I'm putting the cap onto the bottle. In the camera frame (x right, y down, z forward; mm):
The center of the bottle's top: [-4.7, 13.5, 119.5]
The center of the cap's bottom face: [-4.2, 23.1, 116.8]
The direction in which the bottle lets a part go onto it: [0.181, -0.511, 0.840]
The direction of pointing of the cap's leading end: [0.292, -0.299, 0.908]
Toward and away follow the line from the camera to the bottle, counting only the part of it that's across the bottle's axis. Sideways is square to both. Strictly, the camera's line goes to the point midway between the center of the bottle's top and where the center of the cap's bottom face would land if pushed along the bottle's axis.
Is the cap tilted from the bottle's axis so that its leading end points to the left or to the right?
right
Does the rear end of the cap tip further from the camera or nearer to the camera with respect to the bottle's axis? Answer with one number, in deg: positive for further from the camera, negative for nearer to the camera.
-10
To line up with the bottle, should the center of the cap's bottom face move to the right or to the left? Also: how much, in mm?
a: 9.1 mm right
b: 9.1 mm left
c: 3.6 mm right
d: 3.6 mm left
d
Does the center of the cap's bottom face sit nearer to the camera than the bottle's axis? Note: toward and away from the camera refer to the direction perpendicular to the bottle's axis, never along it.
no
